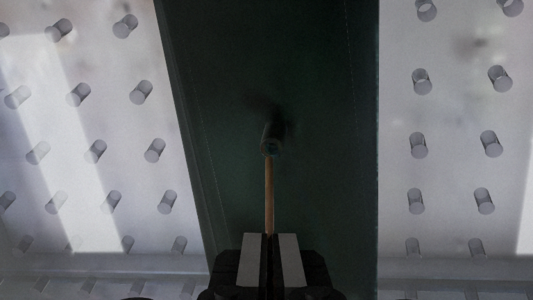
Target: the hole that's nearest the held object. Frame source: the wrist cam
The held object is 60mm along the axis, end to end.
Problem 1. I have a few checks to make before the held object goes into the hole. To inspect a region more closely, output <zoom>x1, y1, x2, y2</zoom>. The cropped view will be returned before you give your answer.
<zoom>180, 120, 300, 240</zoom>
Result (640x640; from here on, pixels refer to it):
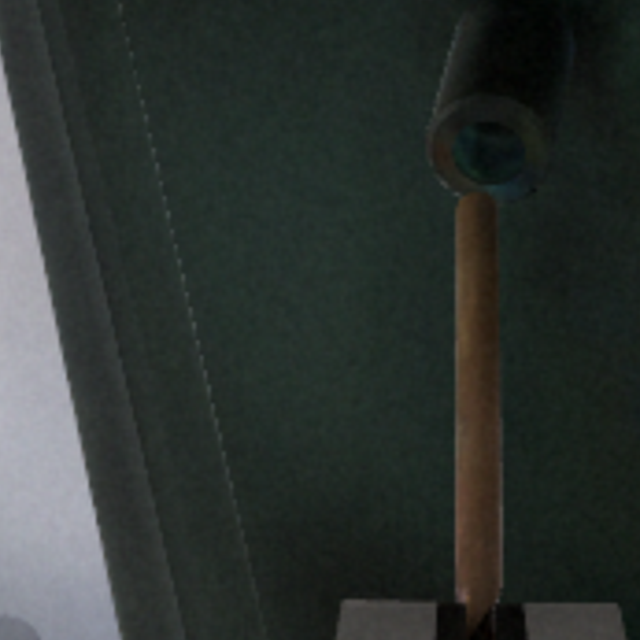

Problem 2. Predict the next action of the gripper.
Swing the held object's back end 10° left and 14° towards the camera, pivoting on its leading end. Then guide it straight in.

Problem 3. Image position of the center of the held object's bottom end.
(477, 204)

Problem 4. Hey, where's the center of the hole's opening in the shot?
(488, 153)

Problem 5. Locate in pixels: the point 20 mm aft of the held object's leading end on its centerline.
(478, 472)

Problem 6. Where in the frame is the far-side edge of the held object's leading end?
(473, 218)

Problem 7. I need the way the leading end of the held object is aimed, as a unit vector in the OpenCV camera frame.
[0.00, -0.73, 0.69]

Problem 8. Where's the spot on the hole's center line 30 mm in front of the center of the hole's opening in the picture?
(418, 445)

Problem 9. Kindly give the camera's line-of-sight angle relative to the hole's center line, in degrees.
32

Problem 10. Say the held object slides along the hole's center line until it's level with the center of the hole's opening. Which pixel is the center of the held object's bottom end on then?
(490, 152)

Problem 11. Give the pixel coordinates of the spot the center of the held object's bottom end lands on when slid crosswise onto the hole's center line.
(476, 205)

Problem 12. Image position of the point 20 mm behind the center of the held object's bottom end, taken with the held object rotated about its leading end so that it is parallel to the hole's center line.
(430, 400)
